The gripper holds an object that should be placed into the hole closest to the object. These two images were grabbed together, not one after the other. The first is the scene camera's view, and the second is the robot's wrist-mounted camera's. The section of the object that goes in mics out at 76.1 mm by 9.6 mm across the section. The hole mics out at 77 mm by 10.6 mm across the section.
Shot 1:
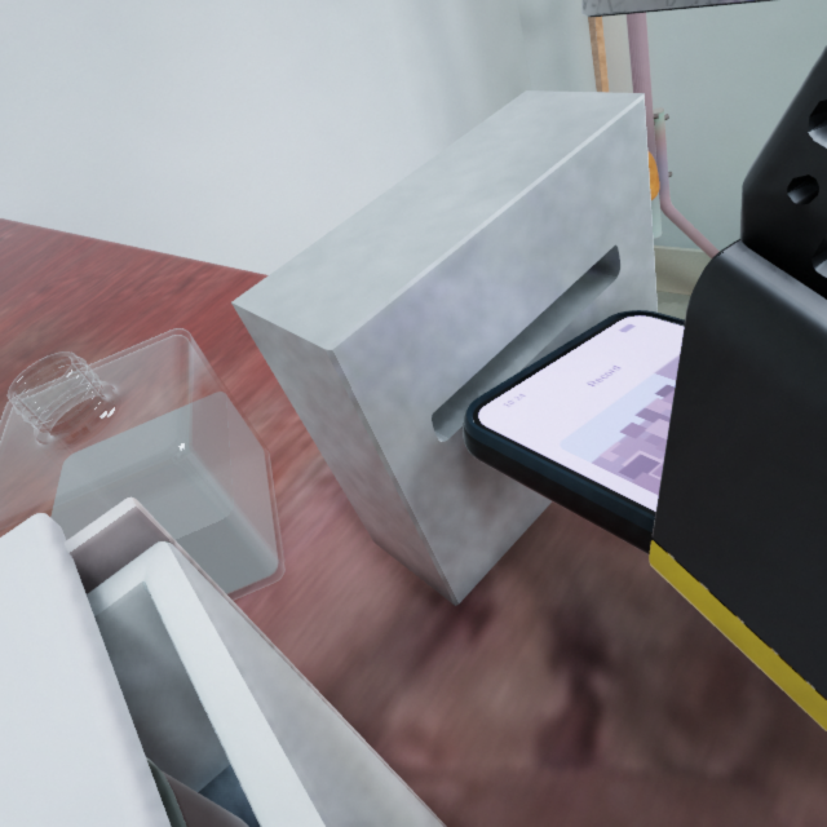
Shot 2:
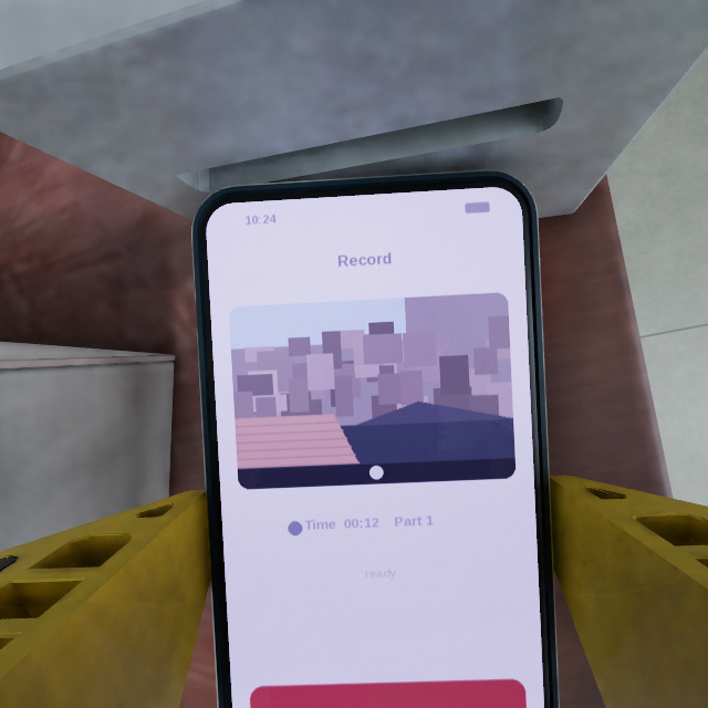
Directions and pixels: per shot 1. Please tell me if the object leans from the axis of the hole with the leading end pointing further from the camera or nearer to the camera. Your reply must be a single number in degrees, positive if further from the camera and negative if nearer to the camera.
0
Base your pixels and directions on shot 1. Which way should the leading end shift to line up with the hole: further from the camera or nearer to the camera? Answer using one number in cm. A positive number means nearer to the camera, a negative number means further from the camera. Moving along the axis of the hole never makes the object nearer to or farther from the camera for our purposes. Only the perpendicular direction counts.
0.69
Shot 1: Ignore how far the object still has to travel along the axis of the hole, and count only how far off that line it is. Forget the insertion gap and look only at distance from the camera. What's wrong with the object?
Too far from the camera.
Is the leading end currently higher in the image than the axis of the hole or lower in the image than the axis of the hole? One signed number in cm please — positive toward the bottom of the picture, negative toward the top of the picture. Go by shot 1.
0.61
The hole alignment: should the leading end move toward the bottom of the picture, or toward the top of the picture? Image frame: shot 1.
Up
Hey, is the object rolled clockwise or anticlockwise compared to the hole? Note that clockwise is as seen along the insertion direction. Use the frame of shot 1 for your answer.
Clockwise
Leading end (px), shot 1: x=545, y=367
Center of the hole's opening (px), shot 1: x=534, y=338
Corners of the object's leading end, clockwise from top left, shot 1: x=459, y=404, x=617, y=308, x=615, y=336, x=461, y=435
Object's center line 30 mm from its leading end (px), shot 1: x=644, y=405
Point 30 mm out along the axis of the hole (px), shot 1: x=636, y=373
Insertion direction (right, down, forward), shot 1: [-0.66, -0.35, 0.67]
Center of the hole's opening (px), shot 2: x=350, y=154
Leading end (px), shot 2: x=361, y=181
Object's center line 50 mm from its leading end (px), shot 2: x=371, y=403
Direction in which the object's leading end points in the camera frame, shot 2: [-0.05, -1.00, -0.01]
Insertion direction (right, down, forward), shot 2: [-0.05, -1.00, -0.01]
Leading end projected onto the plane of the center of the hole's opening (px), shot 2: x=360, y=173
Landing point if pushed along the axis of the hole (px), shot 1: x=540, y=364
